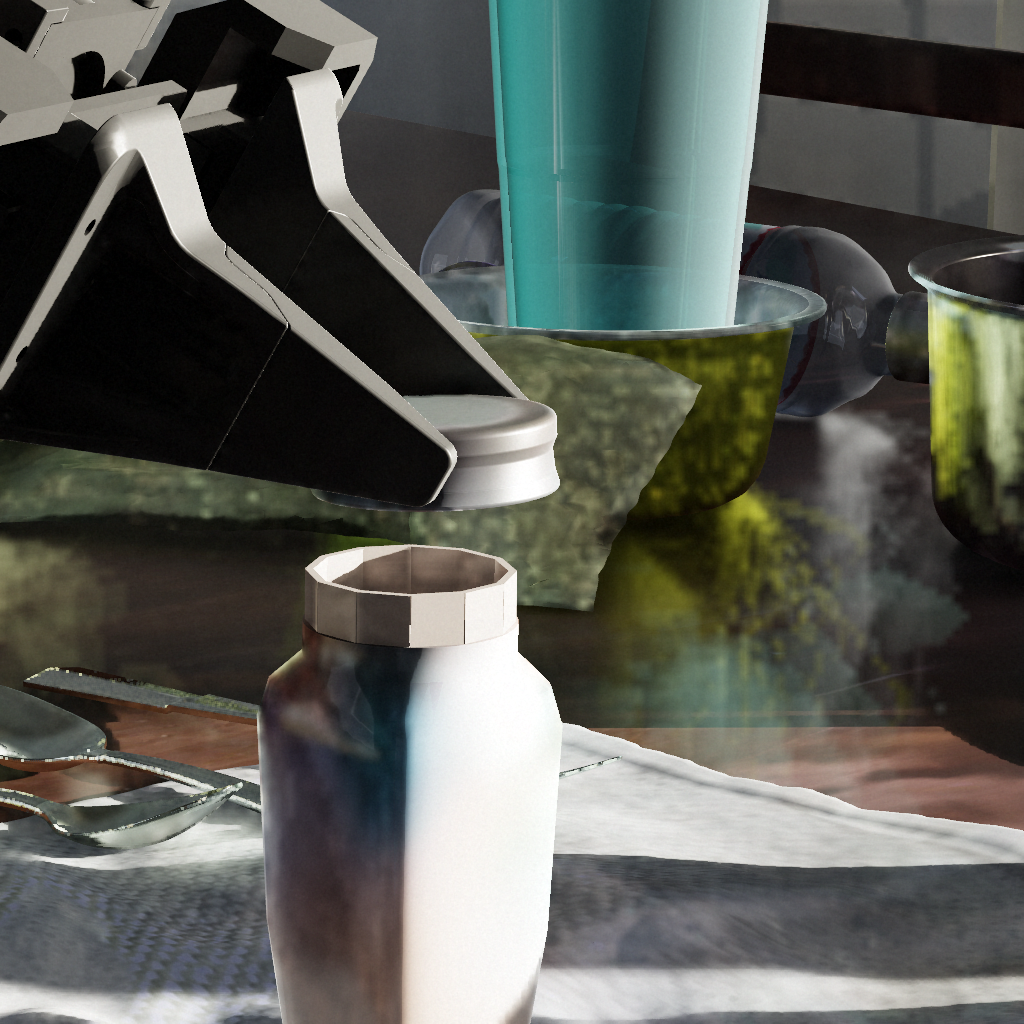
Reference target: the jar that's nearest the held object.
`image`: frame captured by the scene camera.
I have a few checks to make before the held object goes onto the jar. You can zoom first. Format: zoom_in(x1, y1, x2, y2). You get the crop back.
zoom_in(260, 300, 660, 700)
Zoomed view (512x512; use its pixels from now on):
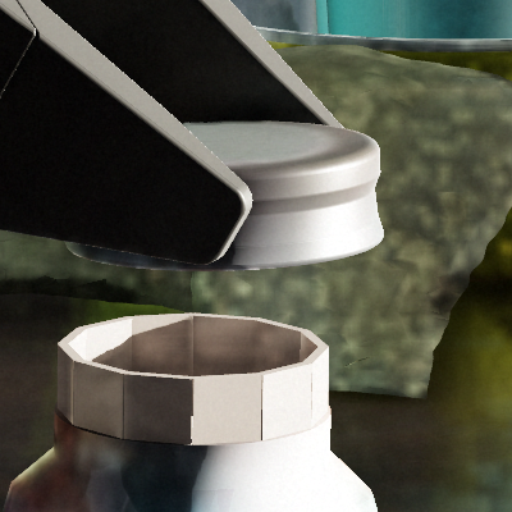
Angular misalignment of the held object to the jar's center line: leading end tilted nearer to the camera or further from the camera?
nearer
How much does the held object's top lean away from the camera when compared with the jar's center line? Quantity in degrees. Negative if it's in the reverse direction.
2
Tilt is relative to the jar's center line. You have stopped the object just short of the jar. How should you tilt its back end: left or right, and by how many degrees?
Right, 2°
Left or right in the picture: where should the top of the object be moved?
Right
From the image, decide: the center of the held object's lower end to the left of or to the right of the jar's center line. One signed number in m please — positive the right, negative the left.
0.0039
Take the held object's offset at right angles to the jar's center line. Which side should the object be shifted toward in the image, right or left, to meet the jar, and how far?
Left, 3.9 mm
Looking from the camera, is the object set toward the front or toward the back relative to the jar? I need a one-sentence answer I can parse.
It is set toward the front.
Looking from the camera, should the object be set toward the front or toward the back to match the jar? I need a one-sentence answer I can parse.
It should be set toward the back.
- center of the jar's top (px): [193, 345]
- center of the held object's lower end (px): [224, 241]
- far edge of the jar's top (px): [194, 313]
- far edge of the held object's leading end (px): [224, 212]
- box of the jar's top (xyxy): [60, 313, 325, 378]
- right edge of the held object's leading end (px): [383, 237]
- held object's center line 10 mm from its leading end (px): [222, 167]
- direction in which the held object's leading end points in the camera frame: [0.02, 0.98, 0.19]
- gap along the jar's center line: 0.0148 m
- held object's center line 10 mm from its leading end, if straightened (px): [225, 167]
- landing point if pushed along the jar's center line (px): [222, 350]
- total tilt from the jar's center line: 3°
